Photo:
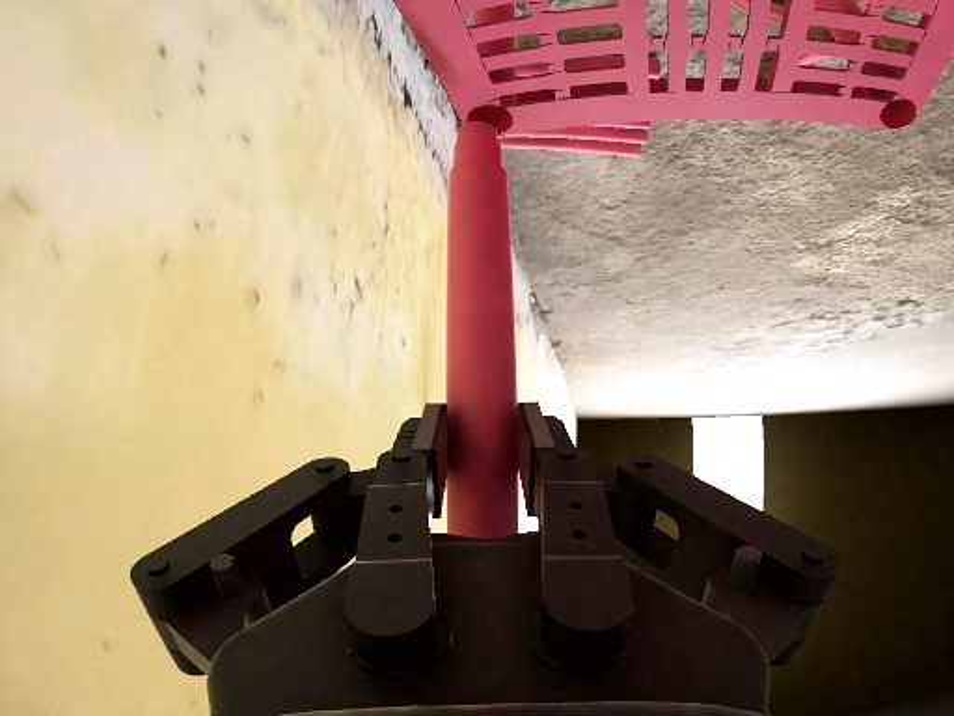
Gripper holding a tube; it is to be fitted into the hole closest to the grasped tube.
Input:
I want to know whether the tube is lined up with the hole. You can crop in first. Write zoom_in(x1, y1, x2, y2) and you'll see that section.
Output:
zoom_in(370, 70, 570, 270)
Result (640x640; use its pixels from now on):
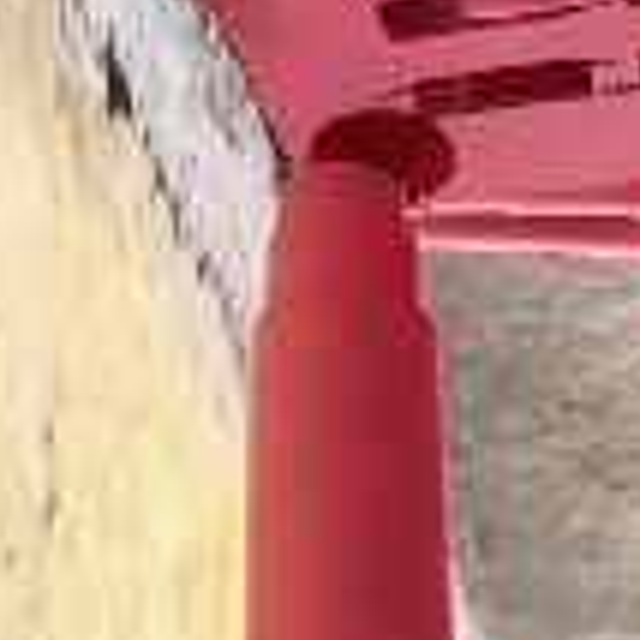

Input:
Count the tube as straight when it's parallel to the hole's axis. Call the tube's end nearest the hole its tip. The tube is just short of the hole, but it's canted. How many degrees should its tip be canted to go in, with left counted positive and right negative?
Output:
-3°

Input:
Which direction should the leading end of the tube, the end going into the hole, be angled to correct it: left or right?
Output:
right

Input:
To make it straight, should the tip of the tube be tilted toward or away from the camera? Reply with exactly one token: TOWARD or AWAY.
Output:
TOWARD

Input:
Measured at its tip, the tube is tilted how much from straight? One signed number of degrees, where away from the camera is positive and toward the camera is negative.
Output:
+2°

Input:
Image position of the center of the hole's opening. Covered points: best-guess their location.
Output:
(381, 158)

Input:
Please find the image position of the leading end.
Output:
(340, 204)

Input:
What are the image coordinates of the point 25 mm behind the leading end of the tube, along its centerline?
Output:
(343, 344)

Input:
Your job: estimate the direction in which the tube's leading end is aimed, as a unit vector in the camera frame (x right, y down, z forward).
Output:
[-0.01, -0.97, 0.26]

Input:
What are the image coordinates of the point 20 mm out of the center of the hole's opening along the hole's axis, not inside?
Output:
(377, 264)

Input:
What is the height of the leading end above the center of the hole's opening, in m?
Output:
0.0107

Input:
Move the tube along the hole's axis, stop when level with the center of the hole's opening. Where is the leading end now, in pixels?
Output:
(343, 148)
